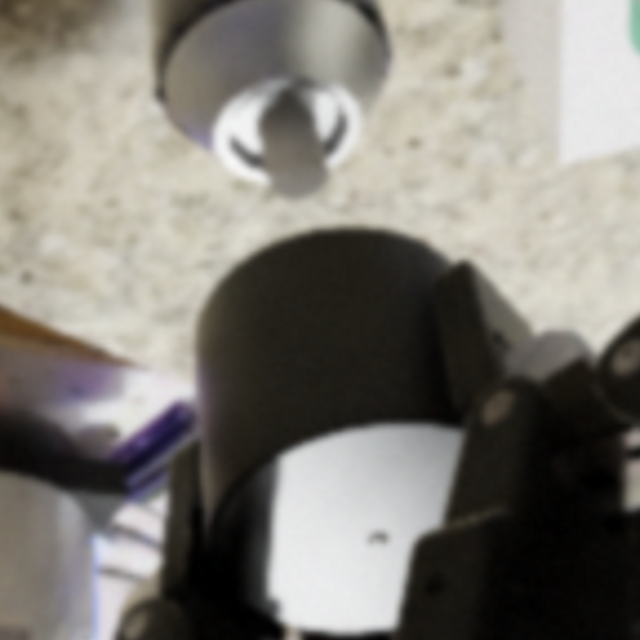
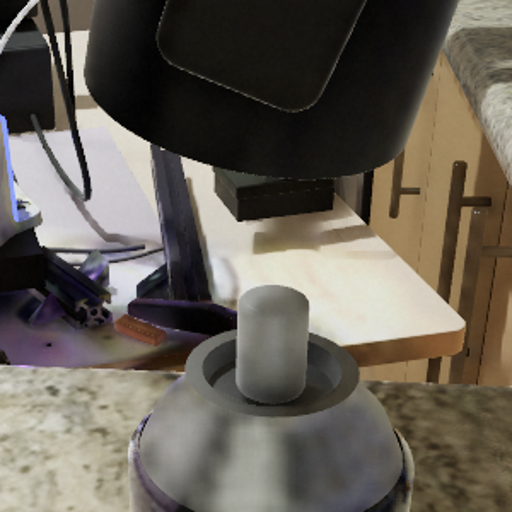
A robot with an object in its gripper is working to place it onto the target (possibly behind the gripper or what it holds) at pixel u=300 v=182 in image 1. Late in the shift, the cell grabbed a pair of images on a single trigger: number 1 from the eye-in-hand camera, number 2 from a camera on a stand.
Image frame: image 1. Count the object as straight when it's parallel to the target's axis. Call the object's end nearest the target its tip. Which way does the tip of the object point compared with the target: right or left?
Right

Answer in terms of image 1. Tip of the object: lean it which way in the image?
Left

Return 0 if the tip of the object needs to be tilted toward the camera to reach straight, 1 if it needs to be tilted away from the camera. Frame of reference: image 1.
0

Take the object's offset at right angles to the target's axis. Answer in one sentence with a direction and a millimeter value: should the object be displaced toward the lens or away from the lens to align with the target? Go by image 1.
It should be displaced 7 mm toward the lens.

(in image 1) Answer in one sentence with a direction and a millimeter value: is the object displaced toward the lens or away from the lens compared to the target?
It is displaced 7 mm away from the lens.
